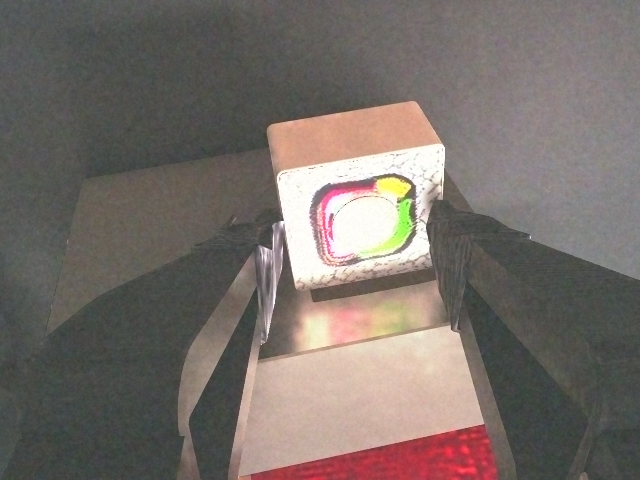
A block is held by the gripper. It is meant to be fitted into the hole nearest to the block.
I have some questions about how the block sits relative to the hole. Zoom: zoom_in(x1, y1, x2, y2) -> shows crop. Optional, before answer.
zoom_in(220, 90, 560, 430)
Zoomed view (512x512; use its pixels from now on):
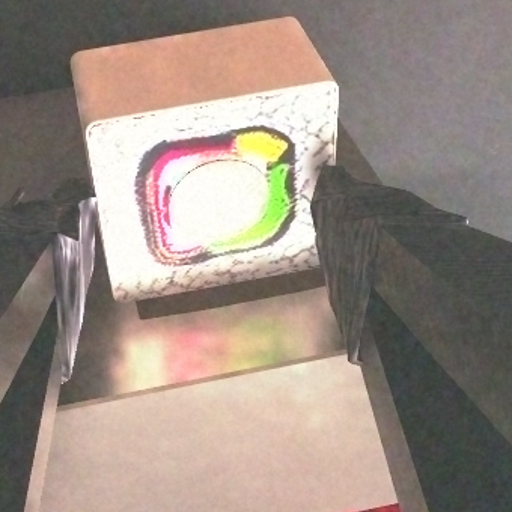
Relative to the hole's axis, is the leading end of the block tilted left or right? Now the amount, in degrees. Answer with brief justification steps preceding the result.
Leading end at x=210, y=245
30 mm back along its center line: x=202, y=100
If it were straight, that would be at x=199, y=94
The difference has a component of 2.8 px right
At about 6.46 px/mm, that's 2.8 / 6.46 = 0.4 mm
Its tail end leans asin(0.4 / 30) = 1° that way, so its leading end points left
Final answer: Left, 1°
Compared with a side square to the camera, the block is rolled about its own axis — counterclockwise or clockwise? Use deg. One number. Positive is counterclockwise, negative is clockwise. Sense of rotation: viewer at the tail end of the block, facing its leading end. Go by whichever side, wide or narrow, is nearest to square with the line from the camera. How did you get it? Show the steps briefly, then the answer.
Across its leading end, its midline runs from x=106, y=264 to x=312, y=227
Square to the camera, that would run from x=105, y=251 to x=316, y=240
So it's rolled about 10° counterclockwise
Final answer: 10
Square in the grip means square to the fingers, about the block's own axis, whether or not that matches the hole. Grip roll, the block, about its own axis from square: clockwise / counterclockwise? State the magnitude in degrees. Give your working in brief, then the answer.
Across its leading end, its midline runs from x=106, y=264 to x=312, y=227
Square in the fingers, that would run from x=105, y=252 to x=316, y=238
So it's rolled about 9° counterclockwise
Final answer: Counterclockwise, 9°
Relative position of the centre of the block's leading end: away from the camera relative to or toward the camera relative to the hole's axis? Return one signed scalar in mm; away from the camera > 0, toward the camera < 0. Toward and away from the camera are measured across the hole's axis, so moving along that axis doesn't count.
0.4
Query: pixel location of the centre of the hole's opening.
x=238, y=257
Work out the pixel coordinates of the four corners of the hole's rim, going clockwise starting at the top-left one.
x=119, y=238, x=324, y=200, x=369, y=278, x=140, y=322
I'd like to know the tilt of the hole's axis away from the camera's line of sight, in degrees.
51°
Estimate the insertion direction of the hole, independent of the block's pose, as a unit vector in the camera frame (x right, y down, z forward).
[0.10, 0.80, 0.60]
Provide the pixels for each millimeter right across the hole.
5.7
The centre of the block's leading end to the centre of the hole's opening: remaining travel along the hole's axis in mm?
2.7 mm
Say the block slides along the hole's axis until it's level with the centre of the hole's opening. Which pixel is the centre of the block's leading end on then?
x=211, y=257
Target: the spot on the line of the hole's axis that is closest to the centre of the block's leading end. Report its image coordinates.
x=237, y=245
